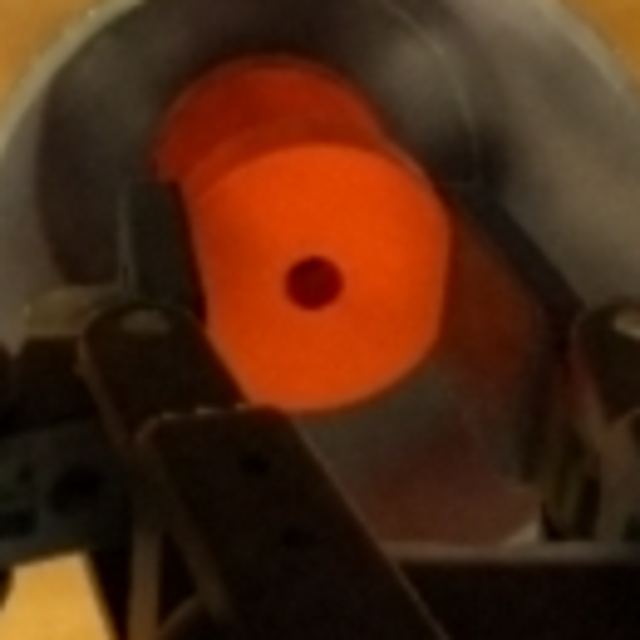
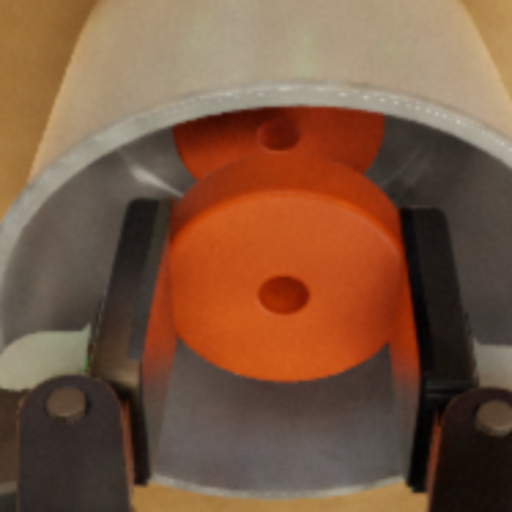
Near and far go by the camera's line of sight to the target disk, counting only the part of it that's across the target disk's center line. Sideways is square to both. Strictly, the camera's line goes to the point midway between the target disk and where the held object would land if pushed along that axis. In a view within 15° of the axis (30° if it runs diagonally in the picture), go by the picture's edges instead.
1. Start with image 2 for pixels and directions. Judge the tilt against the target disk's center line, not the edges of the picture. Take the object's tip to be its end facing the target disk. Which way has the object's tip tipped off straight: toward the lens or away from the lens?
Away from the lens, by 6°.
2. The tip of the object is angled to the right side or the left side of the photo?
It is angled to the right side.
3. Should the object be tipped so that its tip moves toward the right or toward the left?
Its tip should move toward the left.
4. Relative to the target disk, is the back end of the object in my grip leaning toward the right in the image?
No
